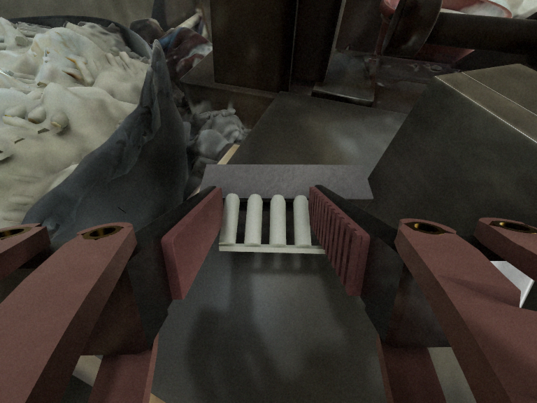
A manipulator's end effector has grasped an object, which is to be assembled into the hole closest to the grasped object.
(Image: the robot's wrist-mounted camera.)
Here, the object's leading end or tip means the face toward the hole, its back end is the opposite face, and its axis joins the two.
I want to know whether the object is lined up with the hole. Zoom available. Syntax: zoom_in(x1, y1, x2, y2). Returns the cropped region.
zoom_in(130, 90, 340, 300)
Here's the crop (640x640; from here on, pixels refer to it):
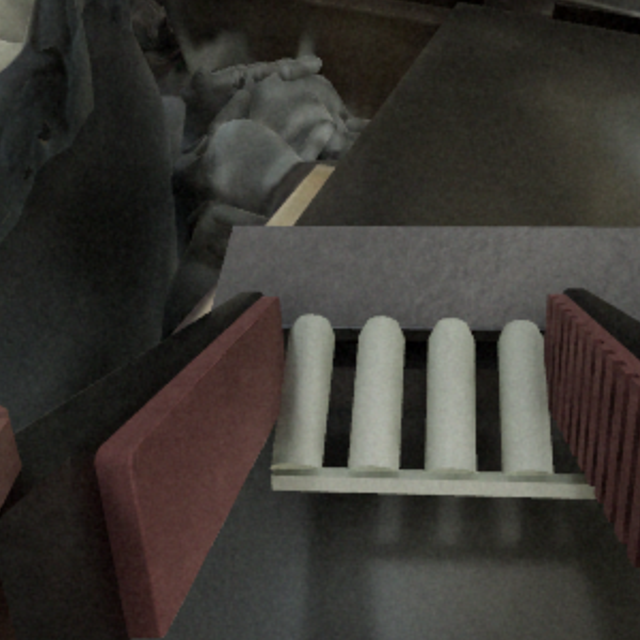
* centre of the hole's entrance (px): [414, 355]
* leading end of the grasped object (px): [416, 324]
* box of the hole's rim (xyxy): [295, 339, 534, 369]
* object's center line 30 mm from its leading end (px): [411, 484]
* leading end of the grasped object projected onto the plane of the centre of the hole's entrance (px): [417, 317]
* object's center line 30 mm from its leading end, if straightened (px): [411, 479]

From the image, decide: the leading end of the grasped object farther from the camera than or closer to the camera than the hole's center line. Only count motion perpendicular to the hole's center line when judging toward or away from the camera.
closer

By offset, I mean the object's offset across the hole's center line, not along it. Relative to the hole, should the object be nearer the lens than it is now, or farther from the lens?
Farther

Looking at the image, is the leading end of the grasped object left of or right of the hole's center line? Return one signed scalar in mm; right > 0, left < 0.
0.3

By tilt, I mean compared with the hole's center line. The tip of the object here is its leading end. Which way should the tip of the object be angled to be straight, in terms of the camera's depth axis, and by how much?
Away from the camera, 6°
